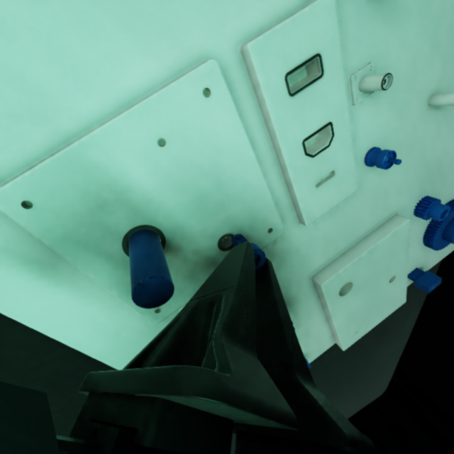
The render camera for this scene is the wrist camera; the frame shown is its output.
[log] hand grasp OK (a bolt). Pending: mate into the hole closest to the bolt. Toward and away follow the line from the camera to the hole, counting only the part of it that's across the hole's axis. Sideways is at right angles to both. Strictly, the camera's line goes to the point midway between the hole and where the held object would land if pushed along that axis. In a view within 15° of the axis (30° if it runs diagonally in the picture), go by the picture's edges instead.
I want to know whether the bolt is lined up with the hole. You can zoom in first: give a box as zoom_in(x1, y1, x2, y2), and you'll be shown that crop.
zoom_in(190, 200, 290, 300)
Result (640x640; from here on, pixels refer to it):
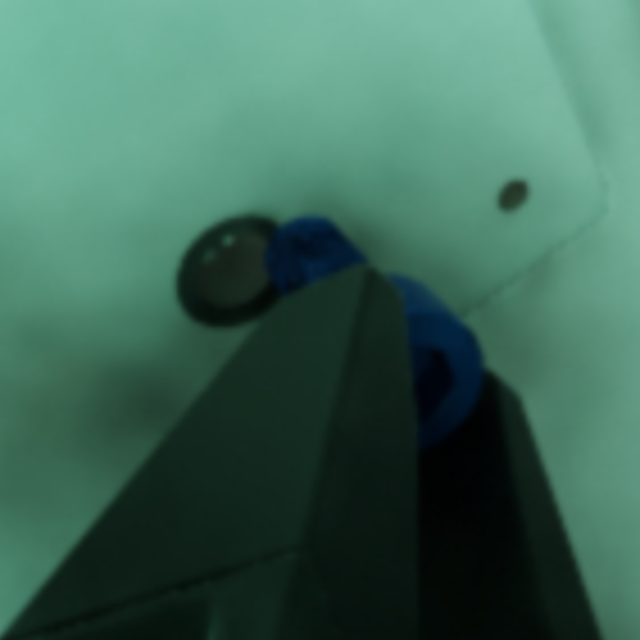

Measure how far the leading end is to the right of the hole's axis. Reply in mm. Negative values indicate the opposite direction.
6.3

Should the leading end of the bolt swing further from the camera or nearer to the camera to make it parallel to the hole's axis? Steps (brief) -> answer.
If it were straight, the bolt would be seen about 39° from end-on
It's seen about 28° from end-on
Its back end leans 39 - 28 = 11° nearer to the camera, so its leading end points further from the camera
Answer: Nearer

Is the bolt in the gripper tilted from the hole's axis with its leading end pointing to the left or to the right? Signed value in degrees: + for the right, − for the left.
1

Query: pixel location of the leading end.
[303, 252]

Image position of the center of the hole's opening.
[236, 272]

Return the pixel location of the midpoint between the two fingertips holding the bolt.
[377, 336]

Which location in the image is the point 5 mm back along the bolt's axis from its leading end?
[319, 271]

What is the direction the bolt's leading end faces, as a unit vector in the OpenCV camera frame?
[-0.26, -0.32, 0.91]

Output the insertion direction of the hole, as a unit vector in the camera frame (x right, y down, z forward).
[-0.38, -0.43, 0.82]

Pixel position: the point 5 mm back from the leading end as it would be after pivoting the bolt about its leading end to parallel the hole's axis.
[325, 277]

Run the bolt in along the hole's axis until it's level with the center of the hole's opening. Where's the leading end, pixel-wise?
[285, 231]

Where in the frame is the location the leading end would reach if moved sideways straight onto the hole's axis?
[253, 294]
